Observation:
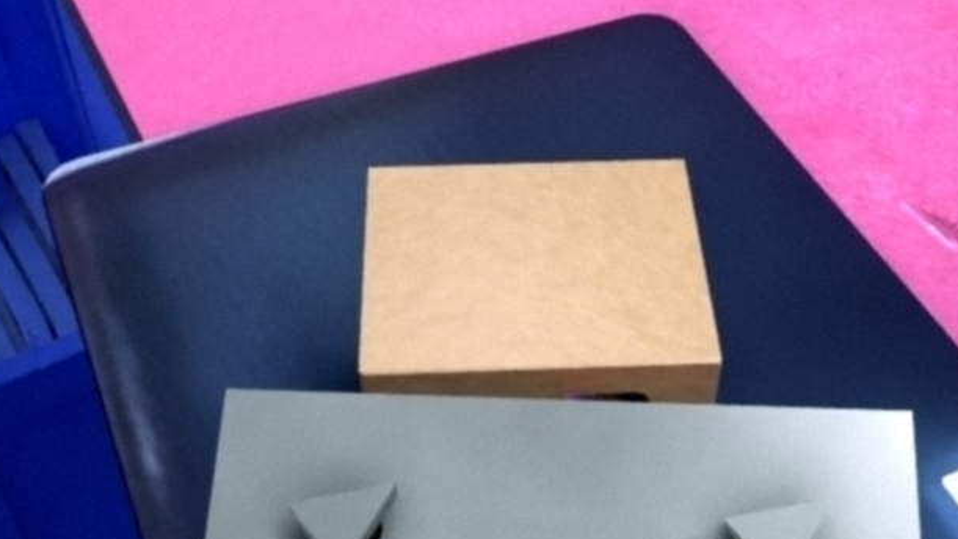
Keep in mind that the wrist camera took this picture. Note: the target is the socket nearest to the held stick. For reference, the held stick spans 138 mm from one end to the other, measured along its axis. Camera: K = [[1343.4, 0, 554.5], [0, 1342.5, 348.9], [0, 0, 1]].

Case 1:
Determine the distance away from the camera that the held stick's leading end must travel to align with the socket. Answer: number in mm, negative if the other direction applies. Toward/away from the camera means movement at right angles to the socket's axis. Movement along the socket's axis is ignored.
5
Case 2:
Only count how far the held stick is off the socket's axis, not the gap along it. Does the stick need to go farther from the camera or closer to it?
Farther from the camera, by 5 mm.
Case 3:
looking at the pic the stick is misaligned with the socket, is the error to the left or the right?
to the left
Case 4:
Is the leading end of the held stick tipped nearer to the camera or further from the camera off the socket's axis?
further
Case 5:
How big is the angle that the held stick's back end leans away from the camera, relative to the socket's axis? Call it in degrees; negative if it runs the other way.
-10
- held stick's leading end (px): (584, 396)
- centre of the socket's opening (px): (615, 410)
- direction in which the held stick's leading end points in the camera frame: [0.04, -0.63, 0.77]
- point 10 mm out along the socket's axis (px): (620, 458)
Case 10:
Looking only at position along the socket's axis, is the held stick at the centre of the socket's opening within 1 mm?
yes
